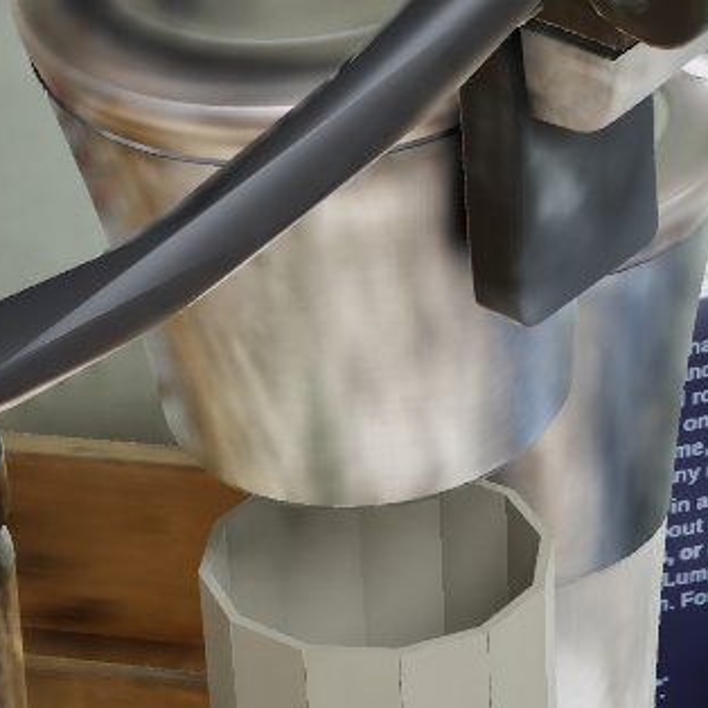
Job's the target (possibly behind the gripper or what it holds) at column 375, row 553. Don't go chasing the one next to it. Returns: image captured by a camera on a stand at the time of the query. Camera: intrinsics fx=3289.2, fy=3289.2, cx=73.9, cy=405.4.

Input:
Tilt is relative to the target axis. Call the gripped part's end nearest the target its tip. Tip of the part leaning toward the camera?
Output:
No
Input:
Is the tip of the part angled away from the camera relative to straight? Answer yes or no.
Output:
yes
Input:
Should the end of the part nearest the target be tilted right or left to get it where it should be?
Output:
left
